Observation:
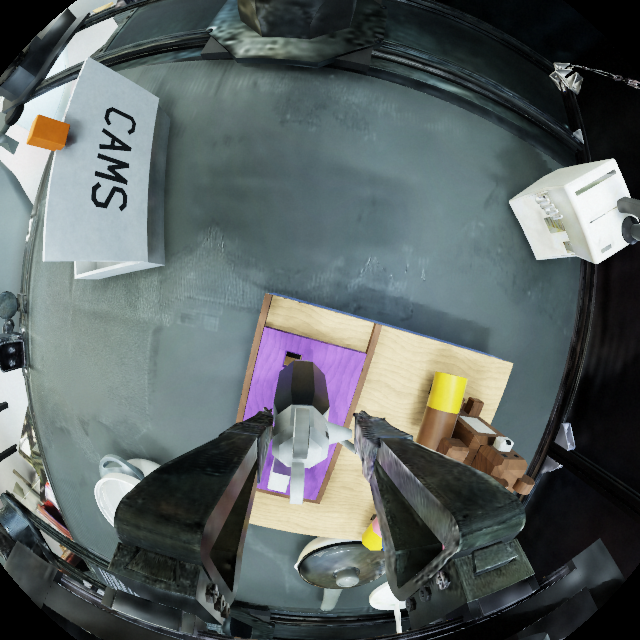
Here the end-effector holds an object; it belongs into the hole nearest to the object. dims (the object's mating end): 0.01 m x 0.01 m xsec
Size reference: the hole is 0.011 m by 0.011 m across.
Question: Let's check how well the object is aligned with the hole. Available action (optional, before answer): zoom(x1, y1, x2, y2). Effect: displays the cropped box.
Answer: zoom(250, 320, 350, 420)
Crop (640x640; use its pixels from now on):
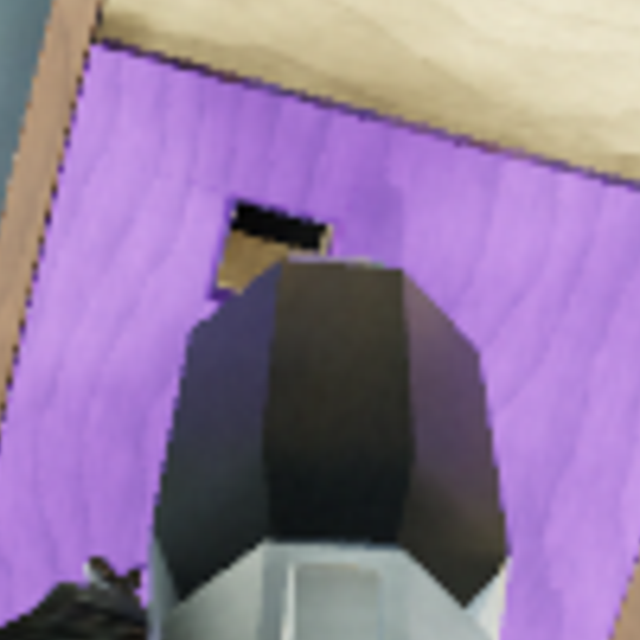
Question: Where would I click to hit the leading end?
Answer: (334, 287)
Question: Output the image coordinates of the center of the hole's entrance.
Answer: (271, 263)
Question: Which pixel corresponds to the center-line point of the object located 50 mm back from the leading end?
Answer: (327, 544)
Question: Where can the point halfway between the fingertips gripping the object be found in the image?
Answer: (406, 607)
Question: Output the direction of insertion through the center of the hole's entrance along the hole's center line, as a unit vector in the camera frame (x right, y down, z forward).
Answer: [-0.04, -0.11, 0.99]
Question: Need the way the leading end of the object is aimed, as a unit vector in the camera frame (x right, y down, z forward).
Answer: [-0.05, -0.25, 0.97]
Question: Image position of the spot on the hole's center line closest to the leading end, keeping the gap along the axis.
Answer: (267, 284)
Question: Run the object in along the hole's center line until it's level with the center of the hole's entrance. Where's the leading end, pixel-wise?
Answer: (335, 266)
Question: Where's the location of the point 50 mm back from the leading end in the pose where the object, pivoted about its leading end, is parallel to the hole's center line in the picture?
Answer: (322, 461)
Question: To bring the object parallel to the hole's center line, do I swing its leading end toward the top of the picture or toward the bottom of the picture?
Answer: down
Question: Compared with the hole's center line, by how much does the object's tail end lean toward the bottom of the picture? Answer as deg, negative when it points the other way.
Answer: 8.3
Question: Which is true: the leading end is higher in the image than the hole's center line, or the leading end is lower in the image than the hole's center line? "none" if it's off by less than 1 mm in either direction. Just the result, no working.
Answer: none
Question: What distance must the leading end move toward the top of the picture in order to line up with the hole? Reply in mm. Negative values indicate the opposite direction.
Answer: 0
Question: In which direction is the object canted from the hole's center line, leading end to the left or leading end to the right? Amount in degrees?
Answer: left, 0.2 degrees
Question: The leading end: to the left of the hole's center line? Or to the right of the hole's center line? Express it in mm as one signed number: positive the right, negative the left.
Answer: 7
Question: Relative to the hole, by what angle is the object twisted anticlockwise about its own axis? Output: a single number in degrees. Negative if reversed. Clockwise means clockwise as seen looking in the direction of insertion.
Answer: 10.5
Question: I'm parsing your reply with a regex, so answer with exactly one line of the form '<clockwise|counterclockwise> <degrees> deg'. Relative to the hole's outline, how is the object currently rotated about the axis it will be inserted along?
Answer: counterclockwise 10.5 deg
